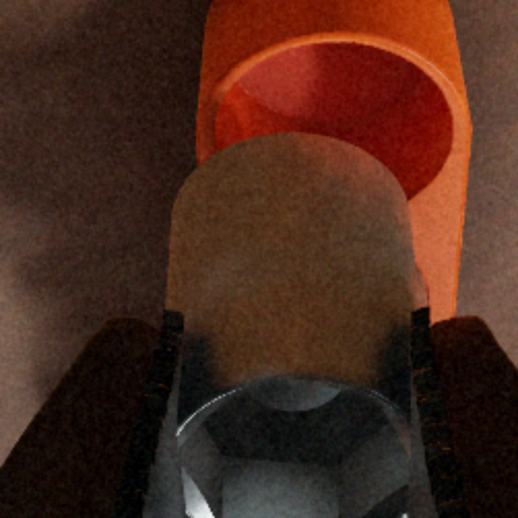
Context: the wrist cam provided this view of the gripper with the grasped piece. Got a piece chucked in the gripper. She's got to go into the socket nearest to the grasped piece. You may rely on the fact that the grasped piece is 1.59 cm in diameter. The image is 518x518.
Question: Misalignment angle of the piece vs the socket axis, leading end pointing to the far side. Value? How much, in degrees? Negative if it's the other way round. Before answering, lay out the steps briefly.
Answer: If it were straight, the piece would be seen about 45° from end-on
It's seen about 42° from end-on
Its back end leans 45 - 42 = 3° to the near side, so its leading end points to the far side
Final answer: 3

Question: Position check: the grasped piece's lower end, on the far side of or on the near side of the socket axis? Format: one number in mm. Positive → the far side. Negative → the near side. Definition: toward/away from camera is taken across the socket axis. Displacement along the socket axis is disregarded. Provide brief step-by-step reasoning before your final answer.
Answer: Leading end at x=290, y=219, socket at x=333, y=135
Gap along the axis ≈ 4.9 mm
Pushed straight in, it lands at x=289, y=168
Its miss has a component of 32.0 px to the far side
Scale that way ≈ 10.83 px/mm
Offset = 32.0 / 10.83 = 3.0 mm
Final answer: 3.0

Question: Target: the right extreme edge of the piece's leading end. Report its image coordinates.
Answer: x=409, y=216

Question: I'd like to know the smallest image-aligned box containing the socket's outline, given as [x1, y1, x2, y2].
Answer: [215, 45, 451, 219]

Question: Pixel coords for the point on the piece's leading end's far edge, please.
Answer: x=294, y=305

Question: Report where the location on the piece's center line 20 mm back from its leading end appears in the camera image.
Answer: x=298, y=462

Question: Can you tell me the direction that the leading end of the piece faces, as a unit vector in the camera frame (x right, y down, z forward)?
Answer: [0.00, -0.54, 0.84]
